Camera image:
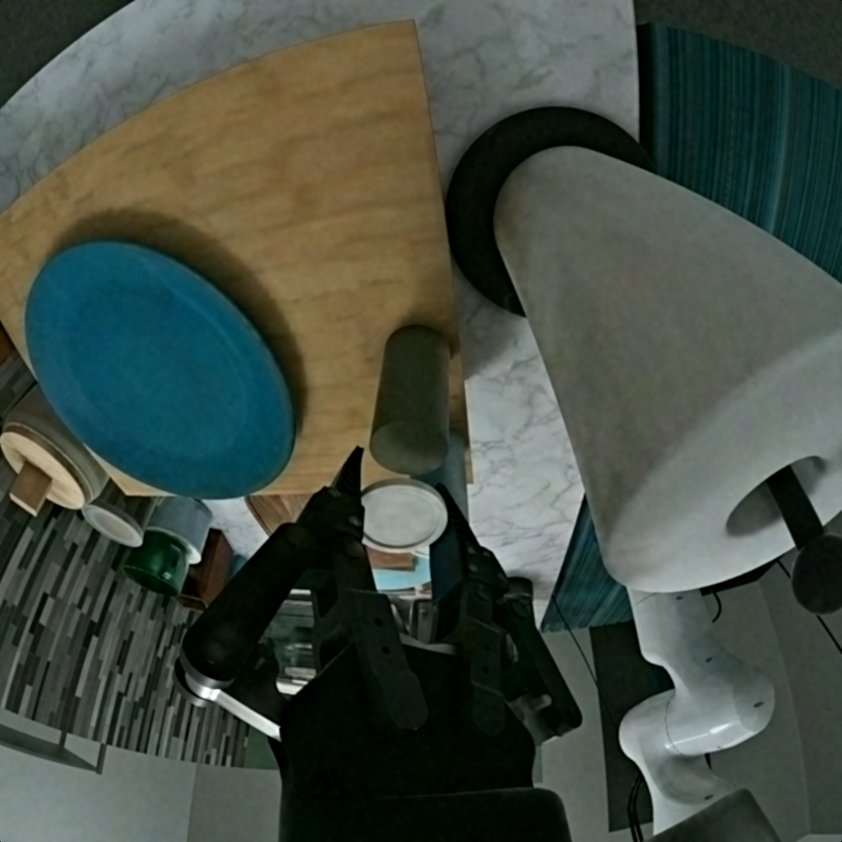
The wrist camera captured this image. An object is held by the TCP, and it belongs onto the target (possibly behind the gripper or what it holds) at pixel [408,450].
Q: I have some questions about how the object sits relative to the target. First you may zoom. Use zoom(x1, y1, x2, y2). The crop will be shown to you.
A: zoom(310, 400, 530, 620)
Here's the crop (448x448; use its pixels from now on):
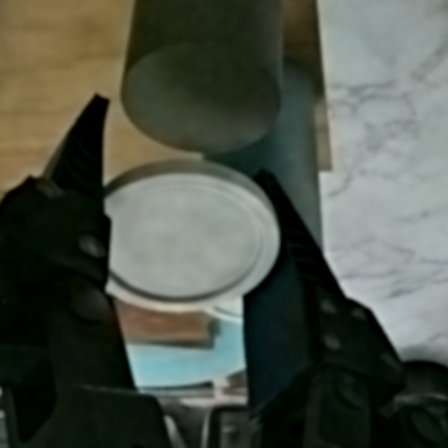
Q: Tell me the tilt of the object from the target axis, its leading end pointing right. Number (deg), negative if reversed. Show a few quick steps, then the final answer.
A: Leading end at [179, 232]
10 mm back along its center line: [180, 264]
If it were straight, that would be at [176, 271]
The difference has a component of 3.6 px right
At about 4.79 px/mm, that's 3.6 / 4.79 = 0.8 mm
Its back end leans asin(0.8 / 10) = 5° that way, so its leading end points left
Answer: -5
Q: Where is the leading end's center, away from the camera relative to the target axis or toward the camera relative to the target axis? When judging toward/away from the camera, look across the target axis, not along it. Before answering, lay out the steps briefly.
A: Leading end at [179, 232], target at [200, 103]
Gap along the axis ≈ 32.5 mm
Pushed straight on, it lands at [188, 120]
Its miss has a component of 18.1 px away from the camera
Scale that way ≈ 2.77 px/mm
Offset = 18.1 / 2.77 = 6.5 mm
Answer: Away
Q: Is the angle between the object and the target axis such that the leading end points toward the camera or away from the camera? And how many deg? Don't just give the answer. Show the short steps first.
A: Leading end at [179, 232]
10 mm back along its center line: [180, 264]
If it were straight, that would be at [176, 271]
The difference has a component of 5.5 px toward the camera
At about 2.43 px/mm, that's 5.5 / 2.43 = 2.3 mm
Its back end leans asin(2.3 / 10) = 13° that way, so its leading end points away from the camera
Answer: 13° away
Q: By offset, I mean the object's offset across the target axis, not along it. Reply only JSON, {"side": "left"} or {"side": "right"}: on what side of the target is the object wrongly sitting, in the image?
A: {"side": "left"}
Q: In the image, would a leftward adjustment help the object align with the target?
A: No
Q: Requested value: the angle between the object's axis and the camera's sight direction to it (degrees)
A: 44
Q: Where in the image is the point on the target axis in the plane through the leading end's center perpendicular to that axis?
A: [192, 216]
